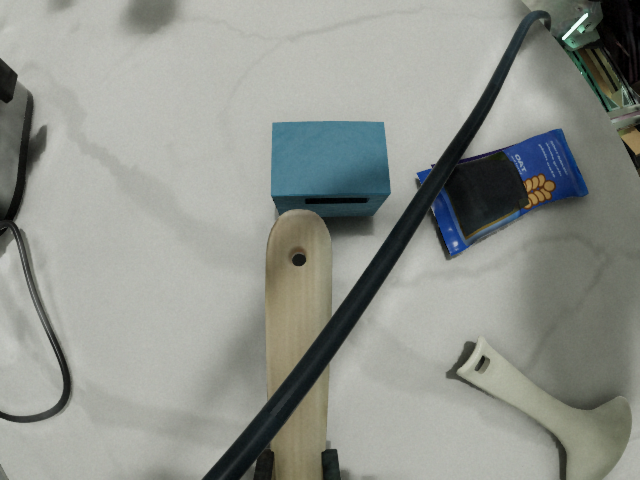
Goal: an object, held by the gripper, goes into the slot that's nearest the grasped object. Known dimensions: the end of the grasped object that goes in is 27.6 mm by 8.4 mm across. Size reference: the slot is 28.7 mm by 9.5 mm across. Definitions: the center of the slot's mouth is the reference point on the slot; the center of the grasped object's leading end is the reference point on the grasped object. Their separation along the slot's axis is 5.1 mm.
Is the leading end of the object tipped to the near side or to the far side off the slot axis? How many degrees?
near side, 1 deg

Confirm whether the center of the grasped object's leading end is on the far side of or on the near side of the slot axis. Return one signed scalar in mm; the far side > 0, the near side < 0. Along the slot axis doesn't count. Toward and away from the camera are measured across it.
-4.7

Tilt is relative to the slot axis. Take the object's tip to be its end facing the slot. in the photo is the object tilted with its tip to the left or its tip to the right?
right

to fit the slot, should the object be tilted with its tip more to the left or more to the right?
left
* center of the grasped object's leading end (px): (300, 210)
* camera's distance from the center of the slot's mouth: 14.5 cm
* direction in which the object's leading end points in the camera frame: [0.03, -0.99, 0.14]
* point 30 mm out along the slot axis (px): (339, 268)
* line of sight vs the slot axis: 74 deg
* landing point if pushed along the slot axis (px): (300, 198)
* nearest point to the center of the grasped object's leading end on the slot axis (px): (337, 212)
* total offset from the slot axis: 16.6 mm
